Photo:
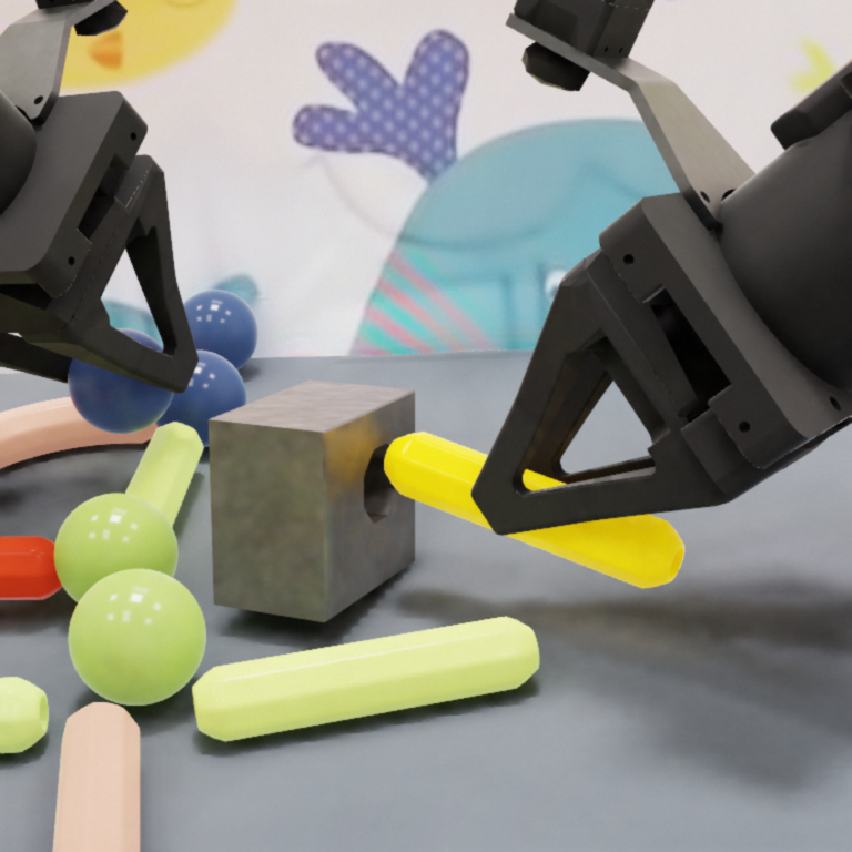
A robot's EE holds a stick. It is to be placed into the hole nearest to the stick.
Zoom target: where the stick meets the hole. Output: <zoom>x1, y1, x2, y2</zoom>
<zoom>310, 350, 560, 600</zoom>
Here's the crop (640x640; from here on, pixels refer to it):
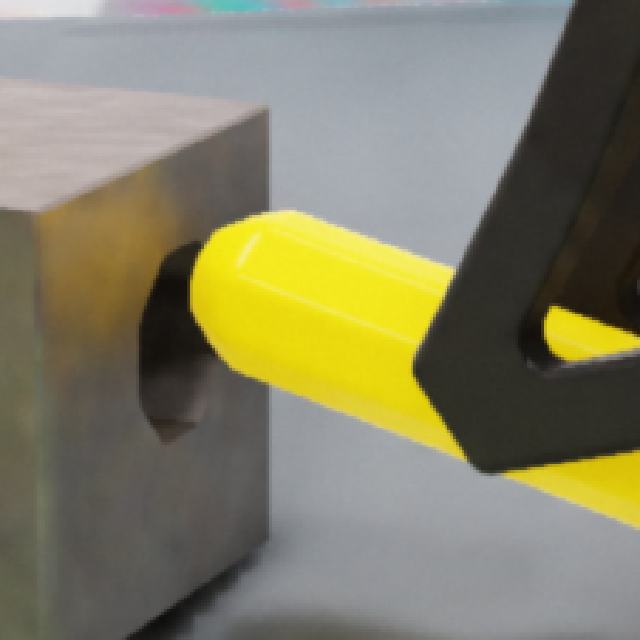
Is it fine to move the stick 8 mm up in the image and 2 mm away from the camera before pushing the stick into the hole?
Not yet. That move goes the wrong way. Tilt the stick's rear end 12.7° up in the image and 3.2° away from the camera, pivoting on its leading end. Shift the stick 8 mm down in the image and 2 mm away from the camera. Then slide it straight in.
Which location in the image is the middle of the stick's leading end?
(215, 271)
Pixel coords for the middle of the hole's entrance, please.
(181, 341)
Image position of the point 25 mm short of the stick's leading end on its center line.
(406, 344)
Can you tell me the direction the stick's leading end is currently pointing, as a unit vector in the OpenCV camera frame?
[-0.84, -0.31, 0.44]
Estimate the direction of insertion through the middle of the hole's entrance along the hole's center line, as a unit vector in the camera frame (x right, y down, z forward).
[-0.91, -0.10, 0.40]
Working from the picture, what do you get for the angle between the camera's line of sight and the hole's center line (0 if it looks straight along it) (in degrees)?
65.3°
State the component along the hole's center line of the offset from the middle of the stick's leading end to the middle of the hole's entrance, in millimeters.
4 mm
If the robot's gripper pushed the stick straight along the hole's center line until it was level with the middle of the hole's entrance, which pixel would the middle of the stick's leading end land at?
(181, 267)
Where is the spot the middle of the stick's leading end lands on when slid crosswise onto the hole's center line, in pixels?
(215, 345)
